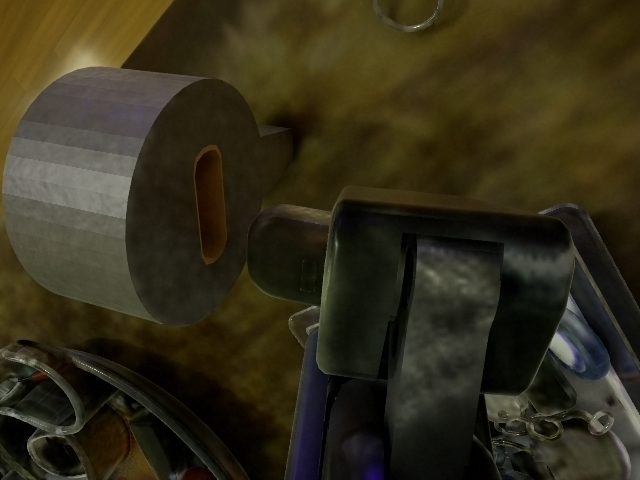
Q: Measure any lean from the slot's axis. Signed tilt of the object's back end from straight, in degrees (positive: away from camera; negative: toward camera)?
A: +8°
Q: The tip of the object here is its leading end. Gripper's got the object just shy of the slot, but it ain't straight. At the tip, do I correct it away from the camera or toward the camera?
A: Away
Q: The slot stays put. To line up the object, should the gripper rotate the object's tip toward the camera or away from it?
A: Rotate the tip 8° away from the camera.
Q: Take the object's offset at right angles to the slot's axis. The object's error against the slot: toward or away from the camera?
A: Away
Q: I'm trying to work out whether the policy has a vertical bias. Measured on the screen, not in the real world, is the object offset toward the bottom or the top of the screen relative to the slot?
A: Bottom
